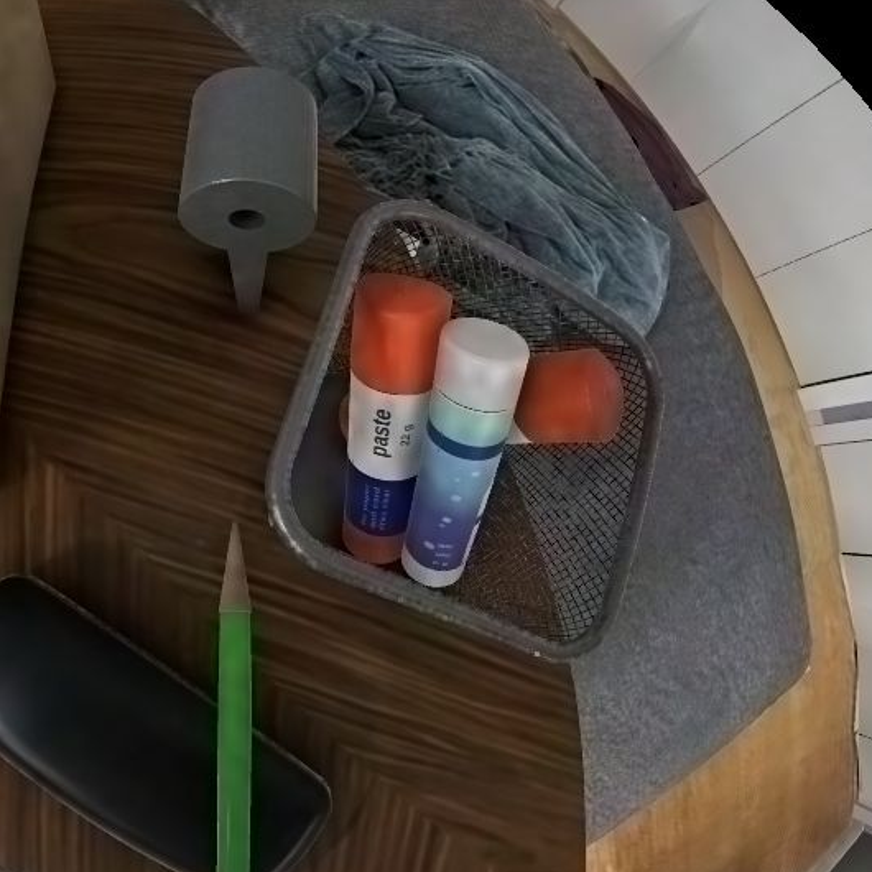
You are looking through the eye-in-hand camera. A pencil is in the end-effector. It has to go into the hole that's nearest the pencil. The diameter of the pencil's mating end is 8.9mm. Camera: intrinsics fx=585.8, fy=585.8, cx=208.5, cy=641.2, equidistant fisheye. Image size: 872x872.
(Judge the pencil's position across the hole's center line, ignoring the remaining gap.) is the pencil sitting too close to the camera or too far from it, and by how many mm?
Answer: too far from the camera, 4.1 mm
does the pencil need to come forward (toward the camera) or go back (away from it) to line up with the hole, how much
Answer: forward, 4.1 mm
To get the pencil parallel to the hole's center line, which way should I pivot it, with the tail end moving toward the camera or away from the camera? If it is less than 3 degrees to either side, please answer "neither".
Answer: away
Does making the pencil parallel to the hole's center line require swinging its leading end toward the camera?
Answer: yes
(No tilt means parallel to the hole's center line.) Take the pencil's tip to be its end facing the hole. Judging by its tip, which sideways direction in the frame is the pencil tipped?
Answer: Left
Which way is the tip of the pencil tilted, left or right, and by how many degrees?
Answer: Left, 4 degrees
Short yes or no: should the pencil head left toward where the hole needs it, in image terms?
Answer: Yes
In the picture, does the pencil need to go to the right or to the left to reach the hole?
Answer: It needs to go to the left.
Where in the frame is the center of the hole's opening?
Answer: (247, 219)
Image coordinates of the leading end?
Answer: (235, 522)
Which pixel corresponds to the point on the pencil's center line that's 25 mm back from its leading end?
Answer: (235, 611)
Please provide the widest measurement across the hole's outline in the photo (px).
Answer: 38 px
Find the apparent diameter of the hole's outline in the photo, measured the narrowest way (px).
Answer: 20 px
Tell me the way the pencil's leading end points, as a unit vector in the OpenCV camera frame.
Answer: [0.00, -1.00, 0.00]
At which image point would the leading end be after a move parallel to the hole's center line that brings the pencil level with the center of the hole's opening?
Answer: (254, 227)
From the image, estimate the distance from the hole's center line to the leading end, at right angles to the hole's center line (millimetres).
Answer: 4.8 mm
